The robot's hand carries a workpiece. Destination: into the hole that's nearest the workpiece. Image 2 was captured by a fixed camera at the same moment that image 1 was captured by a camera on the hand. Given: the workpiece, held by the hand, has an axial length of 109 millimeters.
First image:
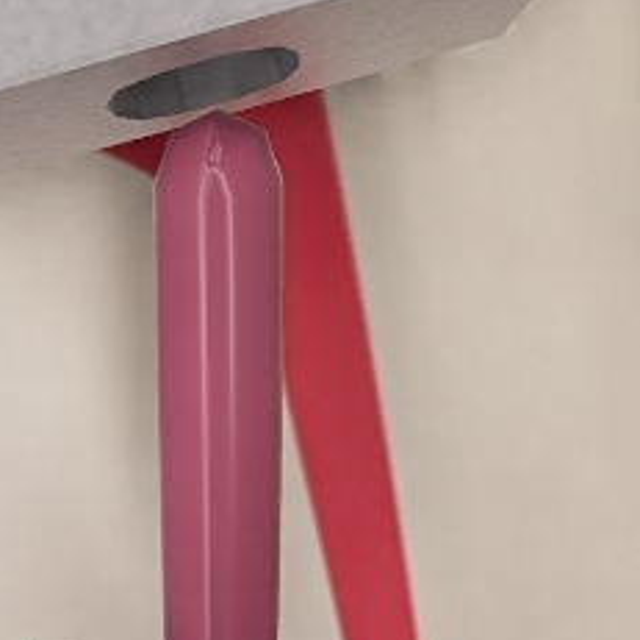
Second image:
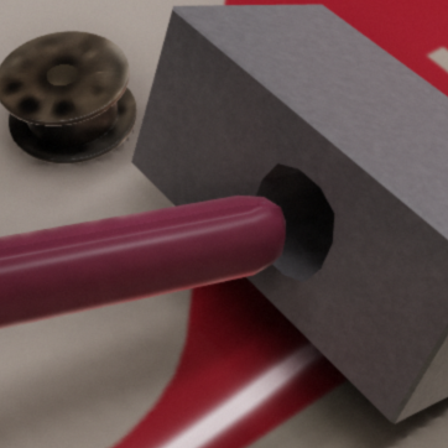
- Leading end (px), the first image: [218, 109]
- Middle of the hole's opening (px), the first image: [205, 86]
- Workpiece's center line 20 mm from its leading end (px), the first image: [220, 361]
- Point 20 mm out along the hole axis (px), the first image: [272, 339]
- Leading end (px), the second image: [283, 228]
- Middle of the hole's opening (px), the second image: [290, 223]
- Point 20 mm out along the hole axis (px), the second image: [180, 250]
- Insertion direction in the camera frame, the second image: [0.71, -0.23, 0.67]
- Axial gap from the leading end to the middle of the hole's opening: 2.0 mm
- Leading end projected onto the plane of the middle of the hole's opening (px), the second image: [293, 225]
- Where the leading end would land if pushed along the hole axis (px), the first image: [211, 84]

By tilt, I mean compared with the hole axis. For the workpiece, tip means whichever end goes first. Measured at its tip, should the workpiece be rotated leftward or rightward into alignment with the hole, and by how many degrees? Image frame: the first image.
Leftward, 14°

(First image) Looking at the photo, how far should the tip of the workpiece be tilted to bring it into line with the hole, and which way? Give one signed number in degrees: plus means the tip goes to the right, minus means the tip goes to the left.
-14°

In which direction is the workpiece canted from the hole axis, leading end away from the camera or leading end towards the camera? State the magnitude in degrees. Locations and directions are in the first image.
13 degrees towards

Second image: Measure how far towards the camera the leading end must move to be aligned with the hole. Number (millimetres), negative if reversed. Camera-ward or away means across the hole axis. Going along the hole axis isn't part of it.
-0.3
